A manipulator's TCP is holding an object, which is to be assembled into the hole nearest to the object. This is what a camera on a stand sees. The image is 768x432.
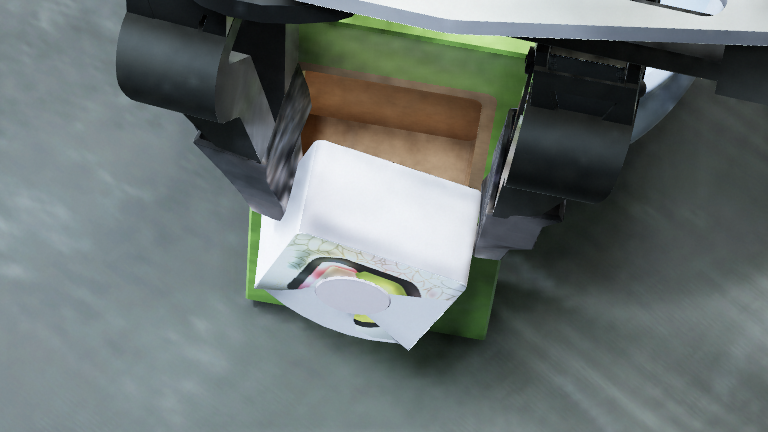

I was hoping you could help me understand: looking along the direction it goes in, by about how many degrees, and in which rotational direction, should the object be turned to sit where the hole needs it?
16° counterclockwise
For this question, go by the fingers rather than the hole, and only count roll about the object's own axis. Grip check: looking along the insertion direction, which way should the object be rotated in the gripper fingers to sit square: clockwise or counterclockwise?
Counterclockwise
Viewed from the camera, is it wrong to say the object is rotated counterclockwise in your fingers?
Yes
